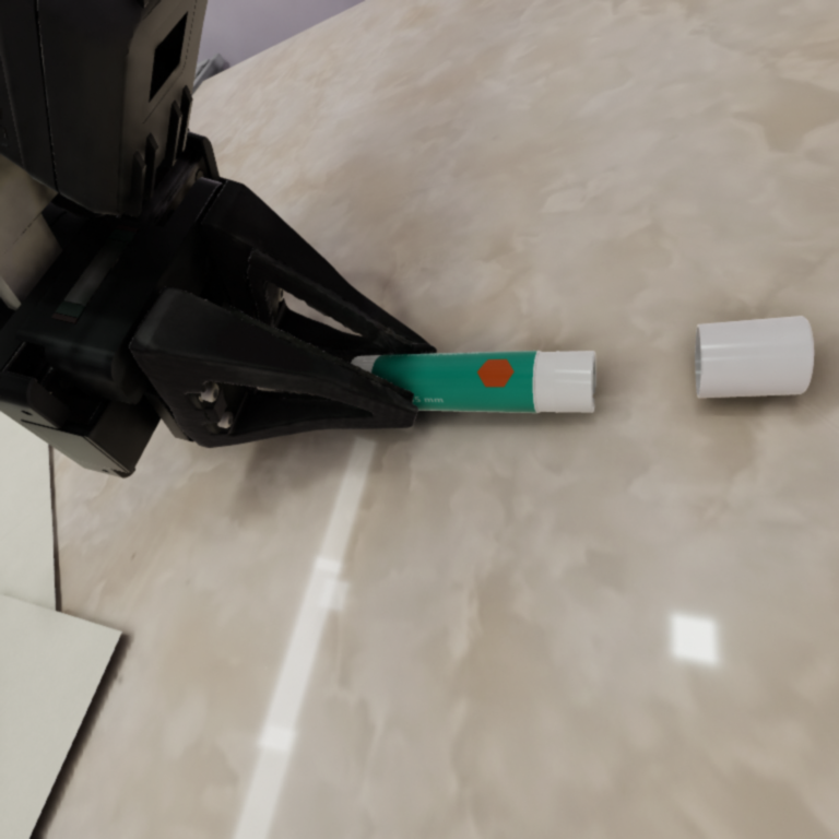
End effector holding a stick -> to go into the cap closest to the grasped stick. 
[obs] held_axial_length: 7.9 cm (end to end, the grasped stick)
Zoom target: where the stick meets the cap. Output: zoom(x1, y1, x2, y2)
zoom(380, 180, 760, 560)
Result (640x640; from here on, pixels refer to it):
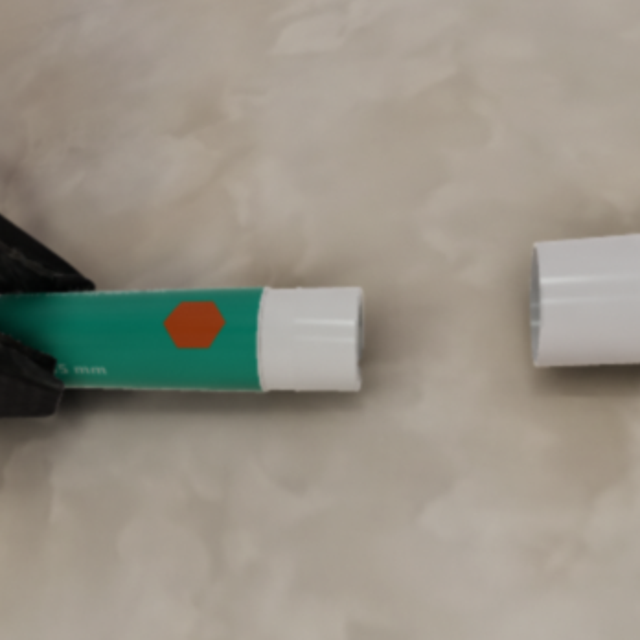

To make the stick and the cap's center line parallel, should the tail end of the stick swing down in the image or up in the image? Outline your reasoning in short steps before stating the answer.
Leading end at (360, 339)
50 mm back along its center line: (91, 339)
If it were straight, that would be at (97, 351)
The difference has a component of 11.8 px up in the image
At about 5.02 px/mm, that's 11.8 / 5.02 = 2.4 mm
Its tail end leans asin(2.4 / 50) = 3° that way, so its leading end points down in the image
Answer: Down

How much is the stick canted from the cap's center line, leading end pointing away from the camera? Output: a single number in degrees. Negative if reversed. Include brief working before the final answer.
Leading end at (360, 339)
50 mm back along its center line: (91, 339)
If it were straight, that would be at (97, 351)
The difference has a component of 5.7 px towards the camera
At about 2.1 px/mm, that's 5.7 / 2.1 = 2.7 mm
Its tail end leans asin(2.7 / 50) = 3° that way, so its leading end points away from the camera
Answer: 3

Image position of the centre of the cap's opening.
(534, 305)

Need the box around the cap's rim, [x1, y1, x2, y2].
[530, 246, 540, 363]

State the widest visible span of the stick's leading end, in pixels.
103

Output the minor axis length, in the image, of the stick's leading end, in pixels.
6

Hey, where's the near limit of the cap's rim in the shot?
(540, 303)

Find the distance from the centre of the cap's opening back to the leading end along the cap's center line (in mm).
25.8

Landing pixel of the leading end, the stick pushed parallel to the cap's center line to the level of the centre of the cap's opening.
(535, 331)

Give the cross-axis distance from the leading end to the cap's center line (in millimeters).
4.1
